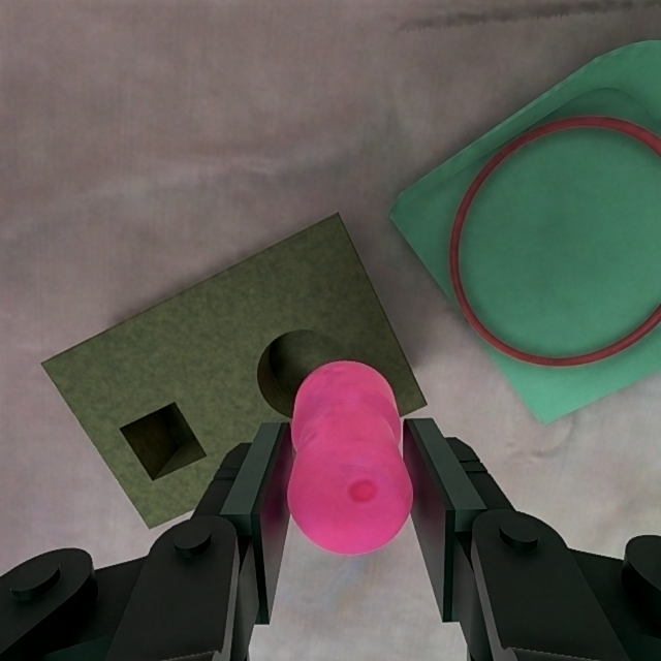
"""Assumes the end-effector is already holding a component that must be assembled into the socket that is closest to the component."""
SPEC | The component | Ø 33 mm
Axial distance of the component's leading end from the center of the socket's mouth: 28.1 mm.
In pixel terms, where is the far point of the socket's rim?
(301, 420)
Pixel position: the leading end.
(344, 404)
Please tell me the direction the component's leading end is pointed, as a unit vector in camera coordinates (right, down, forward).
[0.01, -0.29, 0.96]
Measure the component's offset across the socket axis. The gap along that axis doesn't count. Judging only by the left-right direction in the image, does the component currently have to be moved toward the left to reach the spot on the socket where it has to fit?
Yes
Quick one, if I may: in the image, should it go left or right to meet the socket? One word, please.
left
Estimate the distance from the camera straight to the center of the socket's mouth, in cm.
15.5 cm
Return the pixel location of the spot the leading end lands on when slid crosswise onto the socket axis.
(298, 402)
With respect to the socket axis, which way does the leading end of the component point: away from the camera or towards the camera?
towards
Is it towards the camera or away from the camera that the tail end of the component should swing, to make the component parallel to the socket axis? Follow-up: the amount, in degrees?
6 degrees towards
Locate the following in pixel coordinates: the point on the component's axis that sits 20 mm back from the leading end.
(346, 438)
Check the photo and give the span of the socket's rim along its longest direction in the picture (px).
95
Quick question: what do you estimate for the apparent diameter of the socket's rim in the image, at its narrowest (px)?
90
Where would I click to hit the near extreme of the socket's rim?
(307, 329)
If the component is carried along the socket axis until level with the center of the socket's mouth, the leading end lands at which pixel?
(342, 378)
